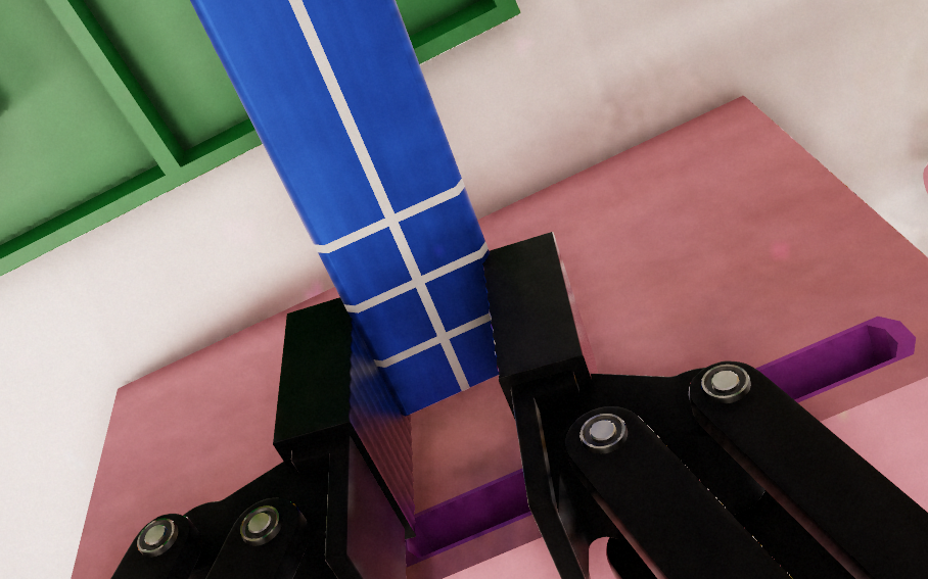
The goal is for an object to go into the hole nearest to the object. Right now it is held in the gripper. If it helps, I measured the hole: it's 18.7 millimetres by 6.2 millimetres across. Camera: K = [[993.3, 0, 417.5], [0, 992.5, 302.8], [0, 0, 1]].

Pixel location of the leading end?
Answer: (464, 385)
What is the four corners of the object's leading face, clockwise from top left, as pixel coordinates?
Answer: (396, 404), (523, 348), (533, 366), (403, 424)
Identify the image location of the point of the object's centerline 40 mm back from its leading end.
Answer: (330, 80)
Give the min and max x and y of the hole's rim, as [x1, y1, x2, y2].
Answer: [405, 463, 559, 557]
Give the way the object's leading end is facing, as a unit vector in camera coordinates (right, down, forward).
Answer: [0.33, 0.74, 0.59]
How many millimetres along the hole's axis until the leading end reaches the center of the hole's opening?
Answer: 10.0 mm
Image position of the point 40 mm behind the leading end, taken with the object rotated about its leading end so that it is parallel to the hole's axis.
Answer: (293, 84)
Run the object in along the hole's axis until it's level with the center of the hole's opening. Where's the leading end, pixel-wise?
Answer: (497, 444)
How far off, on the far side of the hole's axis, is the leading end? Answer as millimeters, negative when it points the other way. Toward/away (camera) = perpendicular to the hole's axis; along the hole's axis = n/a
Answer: 8.2
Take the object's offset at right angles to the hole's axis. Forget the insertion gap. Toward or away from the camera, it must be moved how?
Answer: Toward the camera
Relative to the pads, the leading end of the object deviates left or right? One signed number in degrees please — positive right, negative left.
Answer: 0
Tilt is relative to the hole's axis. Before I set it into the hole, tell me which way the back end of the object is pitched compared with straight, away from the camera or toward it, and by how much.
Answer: Toward the camera by 5°
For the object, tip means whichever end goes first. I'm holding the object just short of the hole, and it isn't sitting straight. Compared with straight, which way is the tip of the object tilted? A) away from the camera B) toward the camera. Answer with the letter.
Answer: A
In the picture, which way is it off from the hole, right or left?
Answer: right
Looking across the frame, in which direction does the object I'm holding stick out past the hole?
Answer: To the right.
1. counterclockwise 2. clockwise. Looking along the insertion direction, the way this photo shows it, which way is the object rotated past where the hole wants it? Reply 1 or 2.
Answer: 1
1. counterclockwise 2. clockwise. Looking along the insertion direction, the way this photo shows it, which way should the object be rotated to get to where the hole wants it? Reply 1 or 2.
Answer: 2
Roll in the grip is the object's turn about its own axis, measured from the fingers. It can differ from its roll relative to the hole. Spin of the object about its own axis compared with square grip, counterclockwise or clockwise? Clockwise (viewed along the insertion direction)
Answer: counterclockwise
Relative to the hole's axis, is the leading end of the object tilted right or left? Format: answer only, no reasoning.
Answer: left
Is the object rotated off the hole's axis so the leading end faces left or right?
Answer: left
